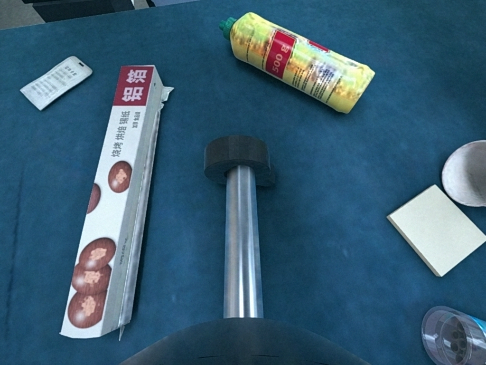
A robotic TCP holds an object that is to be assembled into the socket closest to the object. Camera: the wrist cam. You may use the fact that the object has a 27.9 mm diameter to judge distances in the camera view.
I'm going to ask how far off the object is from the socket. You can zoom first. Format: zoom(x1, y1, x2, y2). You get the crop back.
zoom(170, 100, 330, 260)
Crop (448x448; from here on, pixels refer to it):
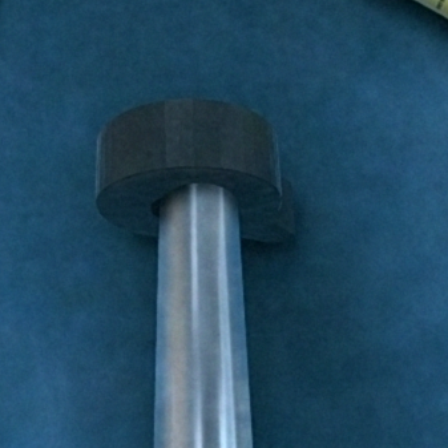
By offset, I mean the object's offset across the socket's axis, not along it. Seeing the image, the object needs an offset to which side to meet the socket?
The left
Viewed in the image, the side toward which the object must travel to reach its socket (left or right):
Left
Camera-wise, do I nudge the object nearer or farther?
farther
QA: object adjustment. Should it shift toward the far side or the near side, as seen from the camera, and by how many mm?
Far side, 16.1 mm
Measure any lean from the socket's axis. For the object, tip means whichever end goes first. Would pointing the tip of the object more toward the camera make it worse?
No
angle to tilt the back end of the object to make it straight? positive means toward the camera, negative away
-13°
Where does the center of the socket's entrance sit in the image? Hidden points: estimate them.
x=189, y=208
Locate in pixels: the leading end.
x=198, y=206
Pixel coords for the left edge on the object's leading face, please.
x=159, y=206
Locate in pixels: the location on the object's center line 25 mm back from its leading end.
x=199, y=267
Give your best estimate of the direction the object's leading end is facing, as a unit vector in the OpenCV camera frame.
[-0.02, -0.84, 0.54]
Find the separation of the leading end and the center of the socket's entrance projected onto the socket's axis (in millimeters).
5.7
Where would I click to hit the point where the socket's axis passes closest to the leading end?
x=189, y=222
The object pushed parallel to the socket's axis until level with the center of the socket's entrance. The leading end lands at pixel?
x=198, y=191
